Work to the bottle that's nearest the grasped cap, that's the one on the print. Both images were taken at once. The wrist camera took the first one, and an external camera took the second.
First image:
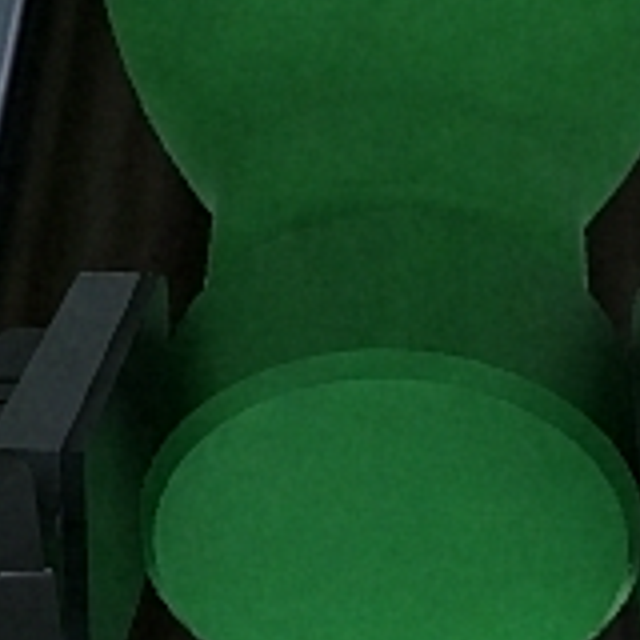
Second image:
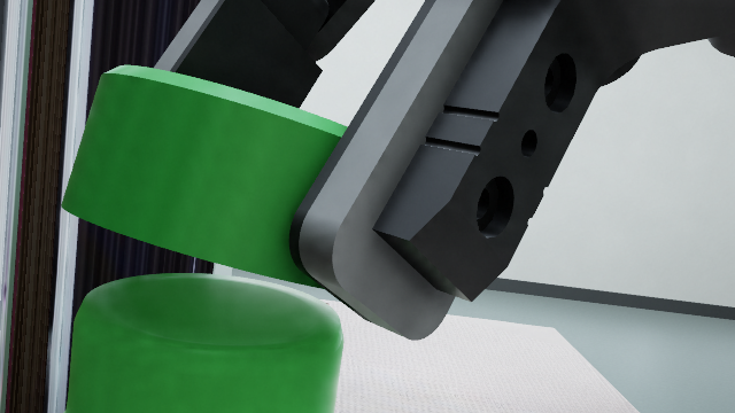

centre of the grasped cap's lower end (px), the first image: x=397, y=402
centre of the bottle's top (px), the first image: x=396, y=327
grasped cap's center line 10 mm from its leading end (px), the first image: x=394, y=486
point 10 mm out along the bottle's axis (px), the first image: x=393, y=422
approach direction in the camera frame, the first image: [0.00, -0.77, 0.64]
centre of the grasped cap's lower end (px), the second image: x=225, y=247
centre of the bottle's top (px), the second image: x=216, y=306
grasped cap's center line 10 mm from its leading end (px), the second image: x=247, y=173
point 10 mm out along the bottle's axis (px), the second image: x=225, y=231
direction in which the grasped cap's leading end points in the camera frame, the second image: [-0.28, 0.96, -0.03]
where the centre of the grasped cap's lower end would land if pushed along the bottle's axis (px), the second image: x=218, y=307
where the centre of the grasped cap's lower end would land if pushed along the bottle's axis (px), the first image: x=400, y=327

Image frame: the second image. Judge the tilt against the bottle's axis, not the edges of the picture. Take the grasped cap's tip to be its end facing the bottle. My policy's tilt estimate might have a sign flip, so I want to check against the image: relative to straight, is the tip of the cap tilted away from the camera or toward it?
The tip is tilted toward the camera.

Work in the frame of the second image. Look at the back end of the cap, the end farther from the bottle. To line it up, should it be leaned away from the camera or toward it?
Toward it

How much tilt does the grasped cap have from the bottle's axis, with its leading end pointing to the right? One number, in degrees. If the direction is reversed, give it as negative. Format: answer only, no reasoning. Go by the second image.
-10

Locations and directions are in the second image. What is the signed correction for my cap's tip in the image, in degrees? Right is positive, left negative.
10°

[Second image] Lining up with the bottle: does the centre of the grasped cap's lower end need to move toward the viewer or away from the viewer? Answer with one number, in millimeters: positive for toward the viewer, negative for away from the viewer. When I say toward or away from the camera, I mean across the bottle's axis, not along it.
-0.3

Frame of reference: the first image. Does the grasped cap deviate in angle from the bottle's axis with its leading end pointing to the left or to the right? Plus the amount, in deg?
right, 1 deg
